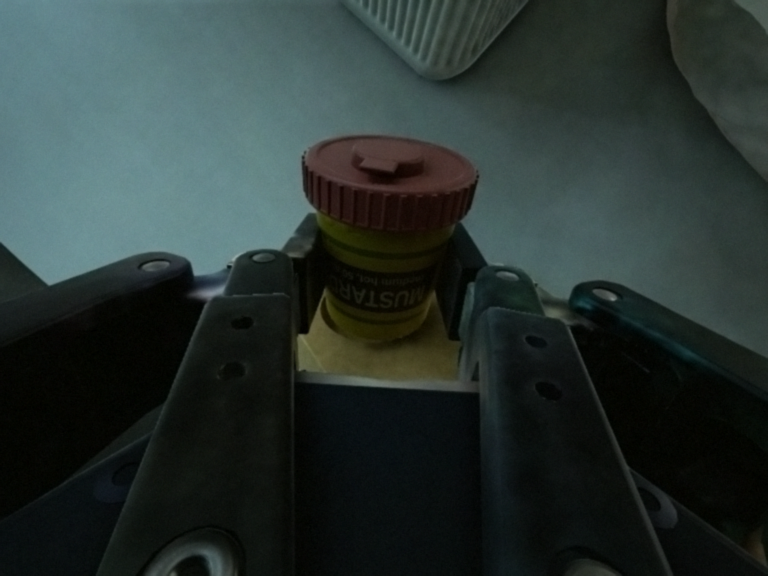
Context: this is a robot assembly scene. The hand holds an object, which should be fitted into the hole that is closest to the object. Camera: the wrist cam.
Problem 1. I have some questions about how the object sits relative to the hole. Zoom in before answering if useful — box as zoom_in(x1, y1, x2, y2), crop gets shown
zoom_in(190, 40, 590, 440)
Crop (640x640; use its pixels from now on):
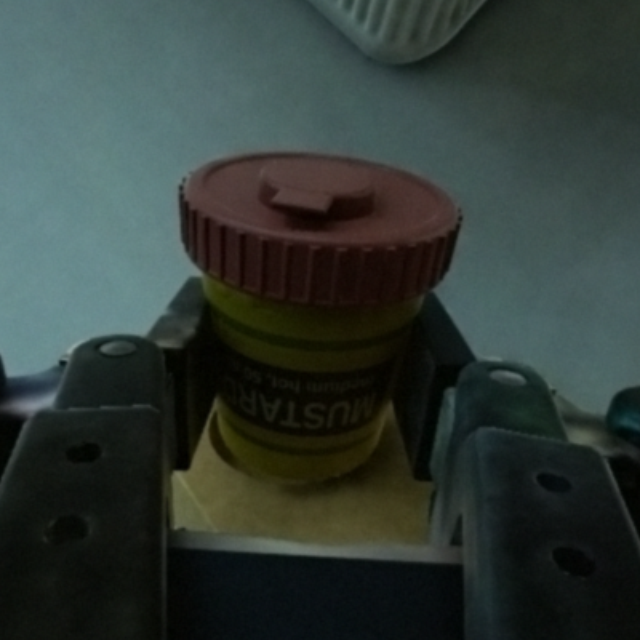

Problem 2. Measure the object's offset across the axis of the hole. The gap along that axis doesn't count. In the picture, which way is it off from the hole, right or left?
right

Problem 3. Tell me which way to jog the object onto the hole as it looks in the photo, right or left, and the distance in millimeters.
Left, 2.1 millimeters

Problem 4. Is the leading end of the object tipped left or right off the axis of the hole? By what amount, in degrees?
Left, 1.2 degrees

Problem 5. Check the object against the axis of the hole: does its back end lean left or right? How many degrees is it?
Right, 1.2 degrees

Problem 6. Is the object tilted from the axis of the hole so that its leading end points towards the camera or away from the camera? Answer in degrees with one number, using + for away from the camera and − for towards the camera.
3.1

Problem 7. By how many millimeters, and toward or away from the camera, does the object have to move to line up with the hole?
6.4 mm away from the camera.

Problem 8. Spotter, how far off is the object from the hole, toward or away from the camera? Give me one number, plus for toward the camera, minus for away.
+6.4 mm
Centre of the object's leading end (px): (299, 423)
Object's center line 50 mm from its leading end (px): (320, 213)
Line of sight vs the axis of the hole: 51.5 degrees
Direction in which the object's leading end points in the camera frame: [-0.09, 0.78, 0.62]
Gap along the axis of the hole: 6.3 mm
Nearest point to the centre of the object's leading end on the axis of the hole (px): (291, 406)
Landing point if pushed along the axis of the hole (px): (298, 443)
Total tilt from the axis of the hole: 3.3 degrees
